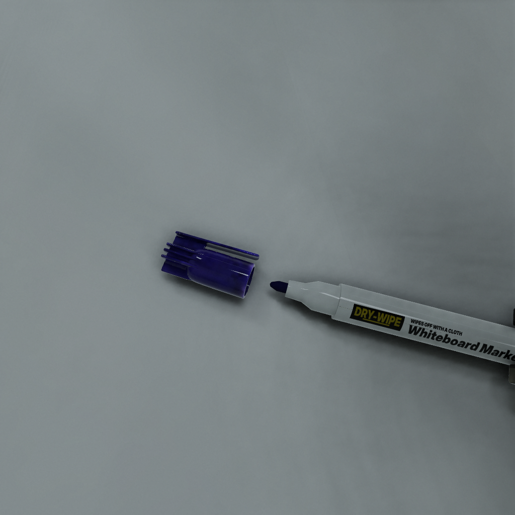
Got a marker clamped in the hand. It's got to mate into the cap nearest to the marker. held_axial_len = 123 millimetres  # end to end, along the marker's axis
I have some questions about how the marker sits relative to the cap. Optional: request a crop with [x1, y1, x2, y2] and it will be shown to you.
[220, 220, 320, 320]
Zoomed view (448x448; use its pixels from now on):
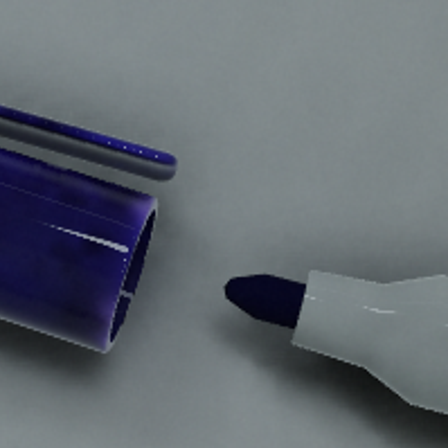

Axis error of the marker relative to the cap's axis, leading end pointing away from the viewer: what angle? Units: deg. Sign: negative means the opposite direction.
-0.5

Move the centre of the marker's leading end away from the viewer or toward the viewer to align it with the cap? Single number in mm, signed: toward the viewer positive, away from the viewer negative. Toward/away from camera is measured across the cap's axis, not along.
0.4

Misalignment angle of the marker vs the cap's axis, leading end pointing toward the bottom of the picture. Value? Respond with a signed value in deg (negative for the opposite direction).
3.6

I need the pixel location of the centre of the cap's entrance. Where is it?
(132, 275)

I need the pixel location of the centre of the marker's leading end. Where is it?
(223, 286)

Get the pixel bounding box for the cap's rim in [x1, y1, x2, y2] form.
[109, 209, 154, 342]

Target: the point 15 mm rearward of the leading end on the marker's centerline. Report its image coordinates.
(379, 327)

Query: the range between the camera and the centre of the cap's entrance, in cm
14.4 cm

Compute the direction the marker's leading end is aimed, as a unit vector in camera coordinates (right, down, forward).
[-0.97, -0.24, 0.09]

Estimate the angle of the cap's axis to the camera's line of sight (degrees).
84.2°

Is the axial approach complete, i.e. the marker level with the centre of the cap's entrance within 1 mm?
No

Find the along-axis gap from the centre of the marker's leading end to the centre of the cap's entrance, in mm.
8.5 mm

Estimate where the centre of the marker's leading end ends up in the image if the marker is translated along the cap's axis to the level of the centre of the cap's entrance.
(138, 258)
